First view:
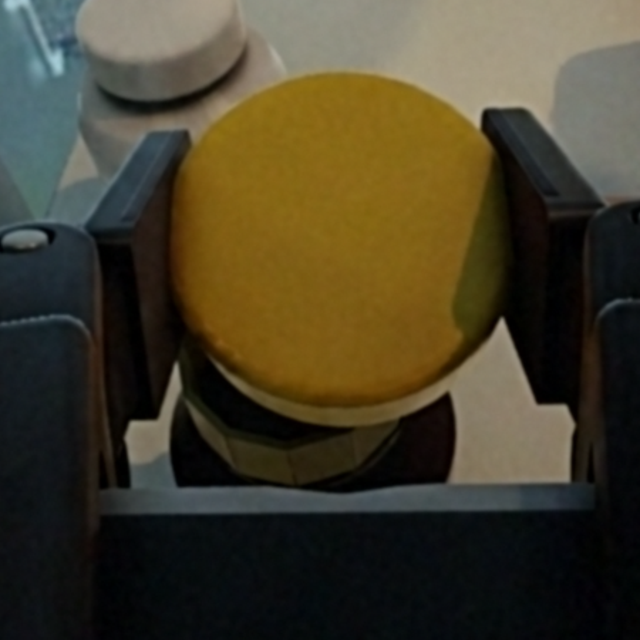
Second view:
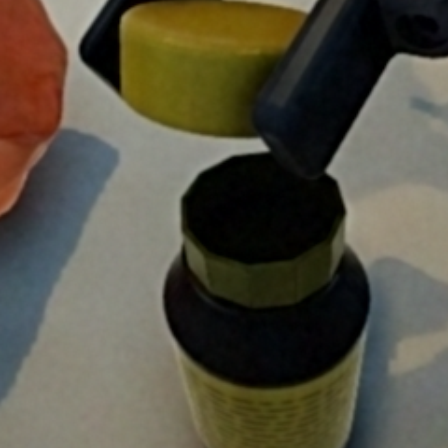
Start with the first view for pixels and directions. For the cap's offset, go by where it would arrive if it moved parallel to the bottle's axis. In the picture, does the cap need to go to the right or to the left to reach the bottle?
It needs to go to the left.

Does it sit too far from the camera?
No.

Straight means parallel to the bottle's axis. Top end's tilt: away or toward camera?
toward

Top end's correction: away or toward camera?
away

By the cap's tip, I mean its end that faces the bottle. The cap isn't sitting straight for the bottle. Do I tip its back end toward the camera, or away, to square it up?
Away
